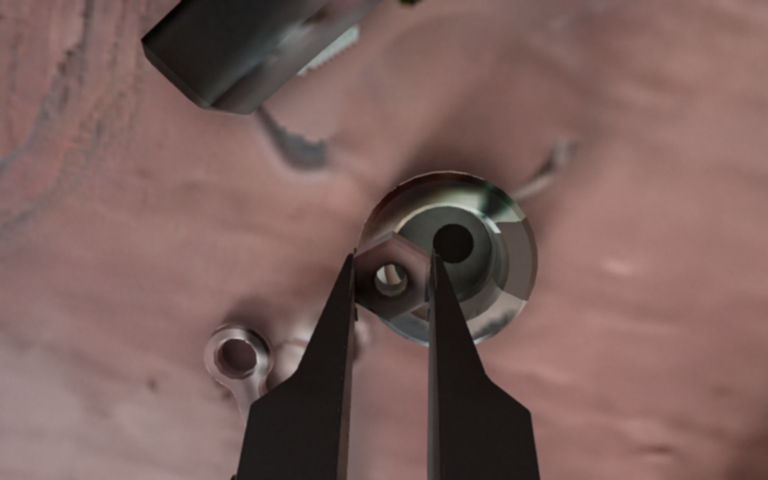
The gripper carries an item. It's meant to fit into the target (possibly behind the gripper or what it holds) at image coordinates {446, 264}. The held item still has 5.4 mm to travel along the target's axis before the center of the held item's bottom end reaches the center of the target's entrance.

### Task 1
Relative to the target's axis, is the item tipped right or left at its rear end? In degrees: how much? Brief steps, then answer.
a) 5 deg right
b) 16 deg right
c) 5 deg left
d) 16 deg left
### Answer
Leading end at [391, 269]
10 mm back along its center line: [391, 281]
If it were straight, that would be at [386, 282]
The difference has a component of 4.5 px right
At about 5.53 px/mm, that's 4.5 / 5.53 = 0.8 mm
Its rear end leans asin(0.8 / 10) = 5° that way, so its leading end points left
Final answer: a
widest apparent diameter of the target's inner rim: 123 px
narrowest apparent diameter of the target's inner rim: 118 px
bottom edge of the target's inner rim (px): [444, 323]
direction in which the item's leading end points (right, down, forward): [0.02, -0.16, 0.99]
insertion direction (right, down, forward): [0.10, -0.17, 0.98]
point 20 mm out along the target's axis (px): [448, 289]
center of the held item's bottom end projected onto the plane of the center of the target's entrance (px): [393, 263]
